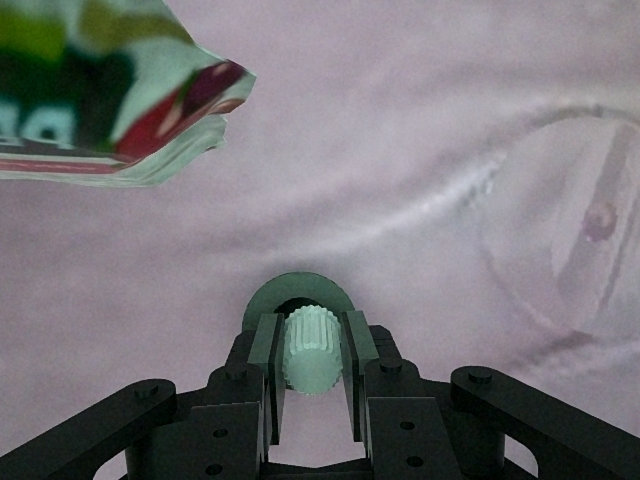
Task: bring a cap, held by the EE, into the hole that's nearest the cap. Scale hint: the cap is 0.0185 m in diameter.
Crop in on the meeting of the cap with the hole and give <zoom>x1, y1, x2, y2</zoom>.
<zoom>240, 240, 410, 410</zoom>
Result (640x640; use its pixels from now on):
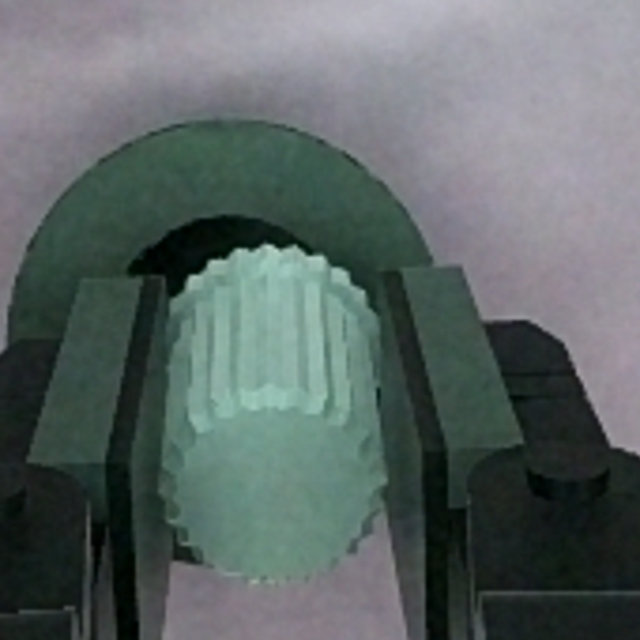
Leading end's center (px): x=270, y=346
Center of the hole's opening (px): x=227, y=340
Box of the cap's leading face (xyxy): [159, 243, 381, 445]
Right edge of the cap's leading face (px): x=381, y=345
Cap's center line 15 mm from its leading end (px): x=272, y=436
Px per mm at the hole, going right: 11.5

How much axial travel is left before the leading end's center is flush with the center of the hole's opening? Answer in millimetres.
Hard to tell from nearly end-on: roughly 0 to 14 mm. A side view would help.
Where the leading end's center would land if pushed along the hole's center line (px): x=270, y=341

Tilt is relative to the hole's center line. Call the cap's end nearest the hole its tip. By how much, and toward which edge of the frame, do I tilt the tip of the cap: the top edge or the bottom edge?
23° toward the bottom edge

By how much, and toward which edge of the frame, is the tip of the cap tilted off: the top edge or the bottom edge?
23° toward the top edge
